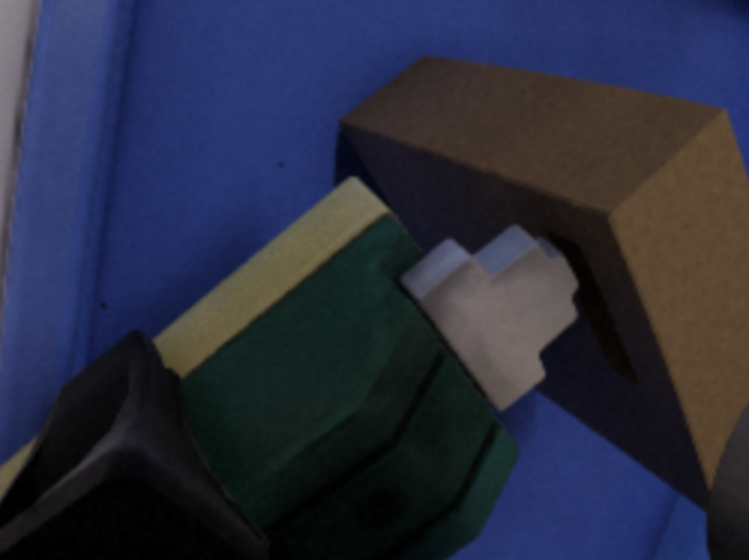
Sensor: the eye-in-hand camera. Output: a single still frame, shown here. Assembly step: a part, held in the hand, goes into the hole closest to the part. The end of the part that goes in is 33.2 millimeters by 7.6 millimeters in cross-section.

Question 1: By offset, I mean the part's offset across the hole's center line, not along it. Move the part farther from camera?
Yes
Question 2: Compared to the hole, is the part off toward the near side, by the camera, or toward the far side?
Toward the near side, 10.5 mm.
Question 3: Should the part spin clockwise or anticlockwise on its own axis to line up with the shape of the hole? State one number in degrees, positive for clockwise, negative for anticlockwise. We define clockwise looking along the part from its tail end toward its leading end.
-7.2
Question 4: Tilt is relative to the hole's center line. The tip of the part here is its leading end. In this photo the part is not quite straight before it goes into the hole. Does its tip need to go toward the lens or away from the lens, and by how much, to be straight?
Away from the lens, 9.6°
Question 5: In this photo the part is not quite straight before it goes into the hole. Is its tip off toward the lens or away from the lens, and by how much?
Toward the lens, 9.6°
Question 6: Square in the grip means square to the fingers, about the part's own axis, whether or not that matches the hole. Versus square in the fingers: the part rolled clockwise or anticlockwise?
Clockwise
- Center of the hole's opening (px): (596, 310)
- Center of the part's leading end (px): (561, 260)
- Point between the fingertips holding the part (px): (205, 429)
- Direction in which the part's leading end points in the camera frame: [0.76, -0.62, -0.17]
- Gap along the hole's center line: 2.8 mm
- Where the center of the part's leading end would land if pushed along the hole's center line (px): (572, 250)
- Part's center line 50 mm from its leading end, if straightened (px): (333, 451)
